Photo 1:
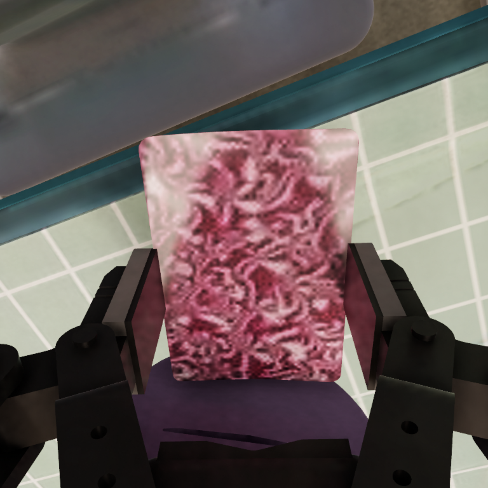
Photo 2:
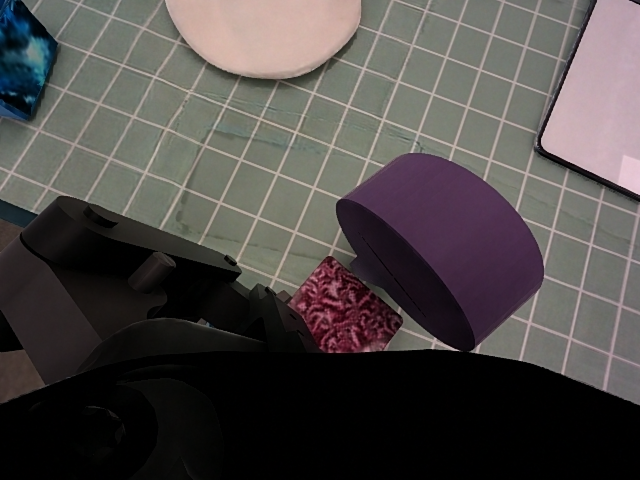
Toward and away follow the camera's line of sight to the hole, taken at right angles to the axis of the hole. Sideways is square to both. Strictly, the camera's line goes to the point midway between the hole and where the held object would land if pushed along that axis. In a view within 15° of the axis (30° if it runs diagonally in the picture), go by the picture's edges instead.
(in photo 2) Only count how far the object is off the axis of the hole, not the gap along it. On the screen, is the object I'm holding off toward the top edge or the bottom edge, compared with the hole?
top
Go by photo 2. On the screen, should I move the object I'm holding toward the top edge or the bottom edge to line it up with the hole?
bottom
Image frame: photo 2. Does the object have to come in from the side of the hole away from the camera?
Yes
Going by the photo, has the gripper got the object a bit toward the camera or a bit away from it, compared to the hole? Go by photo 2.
A bit away from the camera, 14.2 mm.
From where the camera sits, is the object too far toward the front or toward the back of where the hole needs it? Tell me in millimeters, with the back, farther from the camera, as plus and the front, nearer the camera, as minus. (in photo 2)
+14.2 mm
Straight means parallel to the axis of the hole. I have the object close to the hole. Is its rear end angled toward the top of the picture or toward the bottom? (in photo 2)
Bottom
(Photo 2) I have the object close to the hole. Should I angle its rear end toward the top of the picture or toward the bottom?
Top
